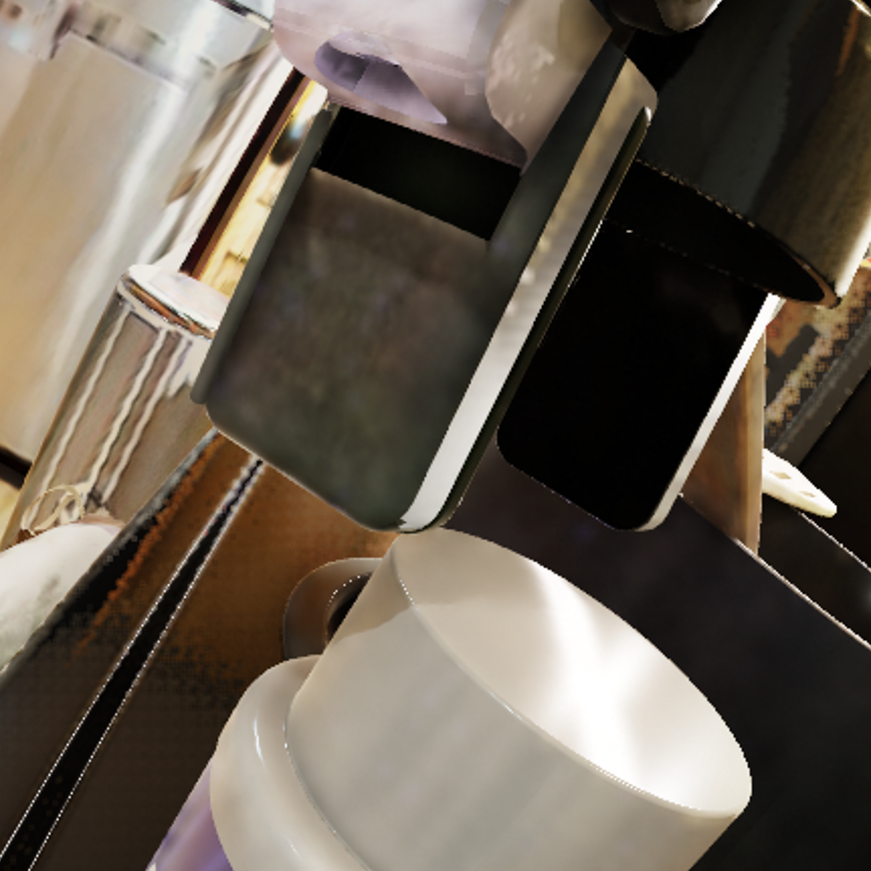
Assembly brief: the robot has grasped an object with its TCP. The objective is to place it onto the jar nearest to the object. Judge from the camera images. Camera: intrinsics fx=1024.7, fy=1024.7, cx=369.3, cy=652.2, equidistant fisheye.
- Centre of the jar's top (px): [581, 657]
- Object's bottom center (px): [618, 197]
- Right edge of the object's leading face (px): [834, 310]
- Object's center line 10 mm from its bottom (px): [663, 106]
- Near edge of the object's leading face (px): [610, 145]
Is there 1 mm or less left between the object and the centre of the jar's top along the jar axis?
No
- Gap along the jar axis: 35.4 mm
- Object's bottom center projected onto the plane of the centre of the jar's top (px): [422, 503]
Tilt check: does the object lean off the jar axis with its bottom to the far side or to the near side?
Near side
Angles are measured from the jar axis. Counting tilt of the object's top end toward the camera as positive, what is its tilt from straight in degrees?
-3°
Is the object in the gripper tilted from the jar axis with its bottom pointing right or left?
Right
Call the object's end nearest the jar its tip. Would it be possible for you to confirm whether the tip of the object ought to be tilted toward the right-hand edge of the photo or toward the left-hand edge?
It ought to be tilted toward the left-hand edge.
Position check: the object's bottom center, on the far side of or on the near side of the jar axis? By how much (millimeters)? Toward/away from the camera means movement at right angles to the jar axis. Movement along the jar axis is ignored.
11.7 mm to the far side
